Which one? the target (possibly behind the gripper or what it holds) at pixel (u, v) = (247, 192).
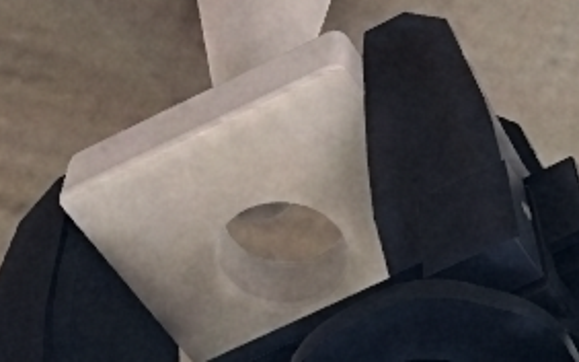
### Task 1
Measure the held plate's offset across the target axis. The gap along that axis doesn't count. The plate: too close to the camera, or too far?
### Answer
Too far
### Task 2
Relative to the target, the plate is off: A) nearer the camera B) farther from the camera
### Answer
B
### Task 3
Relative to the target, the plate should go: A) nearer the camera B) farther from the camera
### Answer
A
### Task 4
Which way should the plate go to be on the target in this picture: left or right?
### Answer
left
